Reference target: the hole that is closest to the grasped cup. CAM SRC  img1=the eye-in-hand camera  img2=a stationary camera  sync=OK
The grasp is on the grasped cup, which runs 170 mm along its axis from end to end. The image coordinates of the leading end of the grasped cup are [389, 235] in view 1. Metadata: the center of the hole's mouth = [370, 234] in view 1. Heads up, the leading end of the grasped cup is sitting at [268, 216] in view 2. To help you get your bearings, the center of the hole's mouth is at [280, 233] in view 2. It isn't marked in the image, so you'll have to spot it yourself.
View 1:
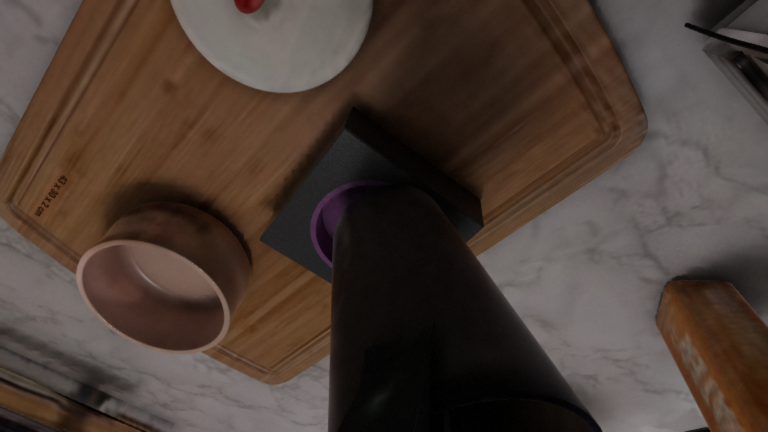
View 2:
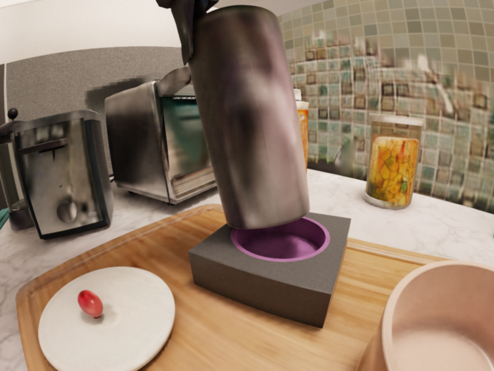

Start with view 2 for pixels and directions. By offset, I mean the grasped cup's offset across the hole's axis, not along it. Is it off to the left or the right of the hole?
left
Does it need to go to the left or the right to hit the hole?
right
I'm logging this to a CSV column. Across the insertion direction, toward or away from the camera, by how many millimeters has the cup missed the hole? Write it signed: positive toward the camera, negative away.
-10.9
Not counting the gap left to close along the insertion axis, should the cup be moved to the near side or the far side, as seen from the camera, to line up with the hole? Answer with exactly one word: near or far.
near
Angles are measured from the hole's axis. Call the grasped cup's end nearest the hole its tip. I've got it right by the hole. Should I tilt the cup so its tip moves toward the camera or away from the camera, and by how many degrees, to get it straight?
Tip away from the camera, 11.7°
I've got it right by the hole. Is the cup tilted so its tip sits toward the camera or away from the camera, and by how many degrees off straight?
Tip toward the camera, 11.7°
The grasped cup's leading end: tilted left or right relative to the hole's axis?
Right
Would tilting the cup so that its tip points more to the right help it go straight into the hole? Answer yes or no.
no
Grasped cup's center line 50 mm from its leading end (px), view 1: [402, 280]
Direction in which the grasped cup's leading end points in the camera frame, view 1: [-0.14, -0.44, 0.88]
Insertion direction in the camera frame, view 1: [0.10, -0.55, 0.83]
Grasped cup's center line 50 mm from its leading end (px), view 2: [257, 158]
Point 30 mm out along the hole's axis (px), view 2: [280, 199]
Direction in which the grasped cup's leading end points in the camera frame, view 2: [0.18, 0.98, 0.08]
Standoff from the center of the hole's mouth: 9.8 mm
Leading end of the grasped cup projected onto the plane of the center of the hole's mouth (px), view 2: [268, 226]
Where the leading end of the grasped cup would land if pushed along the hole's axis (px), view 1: [390, 226]
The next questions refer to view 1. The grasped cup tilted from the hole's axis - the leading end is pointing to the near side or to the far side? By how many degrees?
Far side, 9.1°
